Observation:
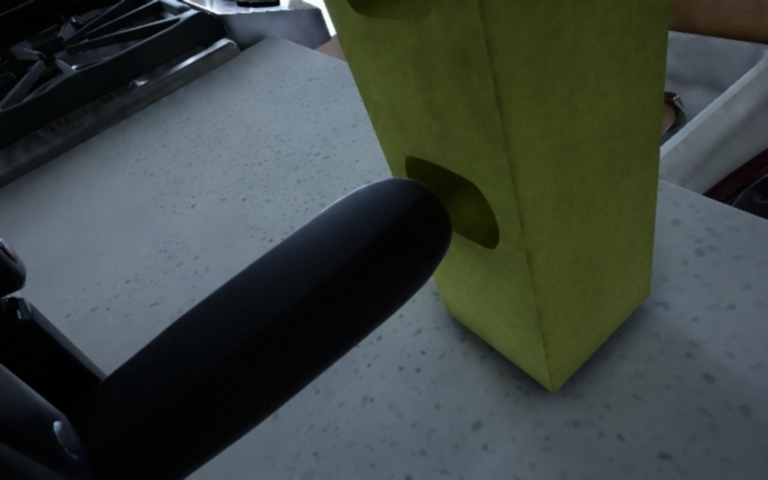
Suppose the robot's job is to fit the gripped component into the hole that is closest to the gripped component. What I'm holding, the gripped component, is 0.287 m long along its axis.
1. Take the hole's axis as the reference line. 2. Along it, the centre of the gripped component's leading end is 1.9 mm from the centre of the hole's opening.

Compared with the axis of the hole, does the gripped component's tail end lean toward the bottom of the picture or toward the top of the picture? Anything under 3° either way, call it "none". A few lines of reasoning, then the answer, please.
Leading end at (436, 197)
50 mm back along its center line: (262, 334)
If it were straight, that would be at (261, 332)
The difference has a component of 1.9 px toward the bottom of the picture
At about 4.77 px/mm, that's 1.9 / 4.77 = 0.4 mm
Its tail end leans asin(0.4 / 50) = 0° that way
Answer: none
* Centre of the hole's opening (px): (448, 201)
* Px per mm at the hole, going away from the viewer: 1.8
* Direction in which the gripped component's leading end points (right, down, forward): [0.76, -0.60, 0.24]
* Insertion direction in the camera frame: [0.76, -0.59, 0.26]
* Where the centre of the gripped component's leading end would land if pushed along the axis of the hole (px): (442, 193)
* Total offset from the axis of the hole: 2.6 mm
